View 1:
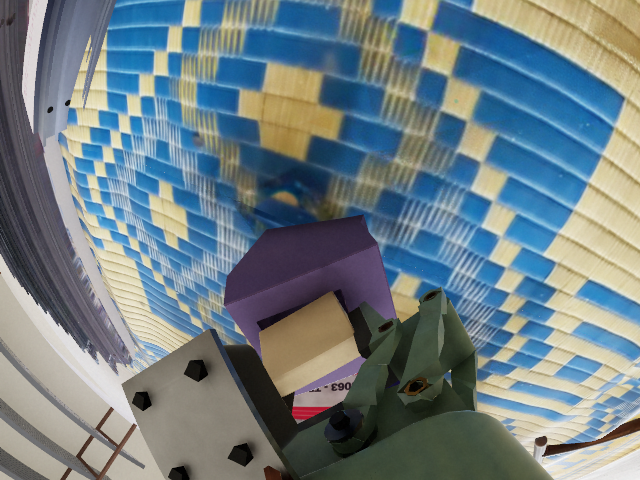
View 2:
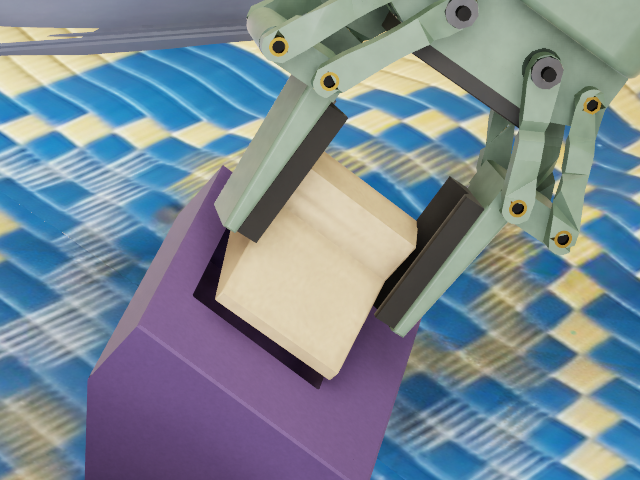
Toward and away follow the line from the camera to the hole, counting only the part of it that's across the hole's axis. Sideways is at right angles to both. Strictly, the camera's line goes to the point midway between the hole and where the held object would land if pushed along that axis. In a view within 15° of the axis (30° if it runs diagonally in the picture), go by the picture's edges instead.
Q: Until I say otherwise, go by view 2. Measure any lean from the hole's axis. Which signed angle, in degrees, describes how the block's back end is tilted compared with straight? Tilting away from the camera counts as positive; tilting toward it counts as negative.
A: +3.4°

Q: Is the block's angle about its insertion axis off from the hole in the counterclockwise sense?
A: Yes.

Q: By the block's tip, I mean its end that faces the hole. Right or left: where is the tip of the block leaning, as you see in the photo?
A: left

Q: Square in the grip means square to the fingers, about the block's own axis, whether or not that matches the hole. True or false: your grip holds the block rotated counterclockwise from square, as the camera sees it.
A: False
